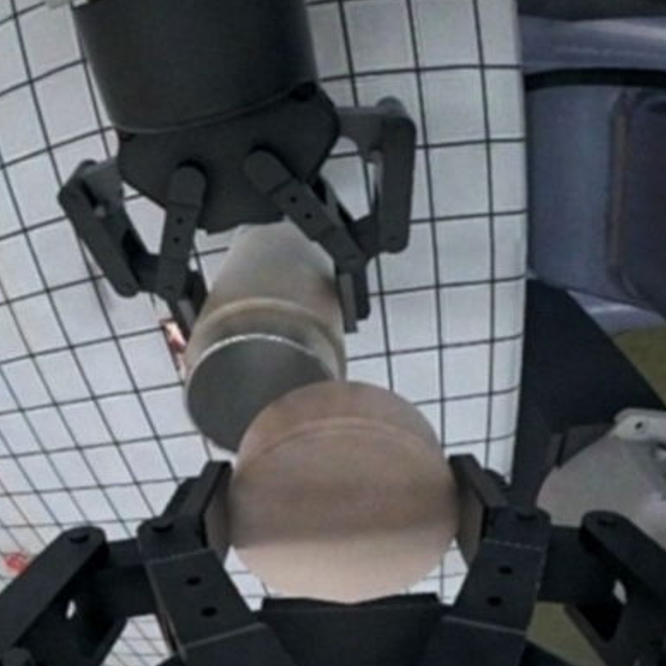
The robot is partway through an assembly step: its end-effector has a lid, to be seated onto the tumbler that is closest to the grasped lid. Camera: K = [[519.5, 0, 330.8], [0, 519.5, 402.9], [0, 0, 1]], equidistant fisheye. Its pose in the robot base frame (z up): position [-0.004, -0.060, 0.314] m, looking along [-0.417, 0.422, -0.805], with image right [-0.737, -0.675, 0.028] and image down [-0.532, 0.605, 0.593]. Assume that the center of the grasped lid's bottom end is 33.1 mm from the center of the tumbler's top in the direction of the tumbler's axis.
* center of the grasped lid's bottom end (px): (340,475)

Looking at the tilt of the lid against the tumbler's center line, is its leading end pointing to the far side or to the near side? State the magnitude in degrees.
11 degrees to the far side

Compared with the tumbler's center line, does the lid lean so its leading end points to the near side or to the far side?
far side

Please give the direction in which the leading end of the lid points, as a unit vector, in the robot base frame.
[-0.14, 0.14, -0.98]
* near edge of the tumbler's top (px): (259,333)

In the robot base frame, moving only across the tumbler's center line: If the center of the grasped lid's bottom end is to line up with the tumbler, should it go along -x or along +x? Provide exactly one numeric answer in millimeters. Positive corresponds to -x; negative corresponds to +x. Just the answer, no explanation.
-22.0

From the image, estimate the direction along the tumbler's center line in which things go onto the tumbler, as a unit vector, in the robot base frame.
[0.00, 0.00, -1.00]
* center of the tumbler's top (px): (260,404)
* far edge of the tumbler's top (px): (261,463)
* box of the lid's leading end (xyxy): [237, 379, 443, 553]
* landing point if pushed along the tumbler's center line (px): (336,410)
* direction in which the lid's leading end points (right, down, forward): [-0.01, -0.42, 0.91]
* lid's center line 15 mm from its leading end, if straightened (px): (342,512)
